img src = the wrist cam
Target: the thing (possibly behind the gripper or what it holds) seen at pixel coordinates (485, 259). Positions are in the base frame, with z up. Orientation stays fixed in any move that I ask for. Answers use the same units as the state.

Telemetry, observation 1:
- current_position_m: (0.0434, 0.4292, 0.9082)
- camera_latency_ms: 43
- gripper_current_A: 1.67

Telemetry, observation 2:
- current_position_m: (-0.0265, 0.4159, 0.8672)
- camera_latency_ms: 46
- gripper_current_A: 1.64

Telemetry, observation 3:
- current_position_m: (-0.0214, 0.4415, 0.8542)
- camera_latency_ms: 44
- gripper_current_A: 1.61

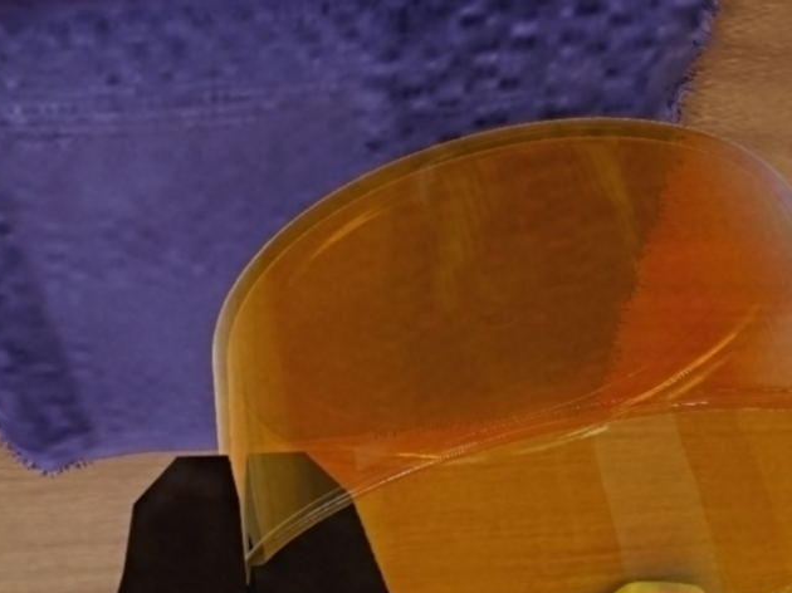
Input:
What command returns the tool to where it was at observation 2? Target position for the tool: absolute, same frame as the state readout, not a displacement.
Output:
(-0.0265, 0.4159, 0.8672)
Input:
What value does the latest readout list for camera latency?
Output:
44 ms
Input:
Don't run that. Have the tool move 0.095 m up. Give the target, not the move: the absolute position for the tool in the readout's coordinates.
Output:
(-0.0214, 0.4415, 0.9492)
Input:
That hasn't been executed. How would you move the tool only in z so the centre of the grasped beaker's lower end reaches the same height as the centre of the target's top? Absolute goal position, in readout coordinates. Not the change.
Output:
(-0.0214, 0.4415, 0.8456)
